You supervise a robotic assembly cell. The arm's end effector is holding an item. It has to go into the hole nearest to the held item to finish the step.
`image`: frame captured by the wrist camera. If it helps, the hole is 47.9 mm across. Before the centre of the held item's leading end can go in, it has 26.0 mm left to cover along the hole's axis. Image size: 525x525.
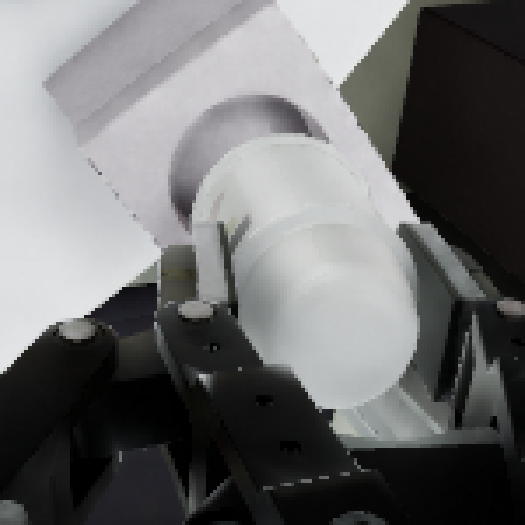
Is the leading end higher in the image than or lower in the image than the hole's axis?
lower

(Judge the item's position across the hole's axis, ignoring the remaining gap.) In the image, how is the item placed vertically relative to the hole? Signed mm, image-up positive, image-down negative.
-4.6 mm

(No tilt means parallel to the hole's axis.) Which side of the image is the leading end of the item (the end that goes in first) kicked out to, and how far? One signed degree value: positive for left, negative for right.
-6°

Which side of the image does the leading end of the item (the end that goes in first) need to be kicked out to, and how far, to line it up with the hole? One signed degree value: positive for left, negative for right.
6°

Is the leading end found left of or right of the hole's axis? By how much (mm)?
right, 1.6 mm

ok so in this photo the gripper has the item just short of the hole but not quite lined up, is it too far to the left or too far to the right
too far to the right

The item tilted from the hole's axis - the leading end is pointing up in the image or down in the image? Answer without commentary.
down

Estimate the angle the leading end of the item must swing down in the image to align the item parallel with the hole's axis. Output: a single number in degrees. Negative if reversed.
-2
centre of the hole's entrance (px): (254, 178)
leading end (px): (283, 223)
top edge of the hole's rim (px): (257, 93)
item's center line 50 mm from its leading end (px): (322, 299)
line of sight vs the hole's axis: 21°
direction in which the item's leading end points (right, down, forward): [0.00, -0.34, 0.94]
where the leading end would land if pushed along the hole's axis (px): (258, 193)
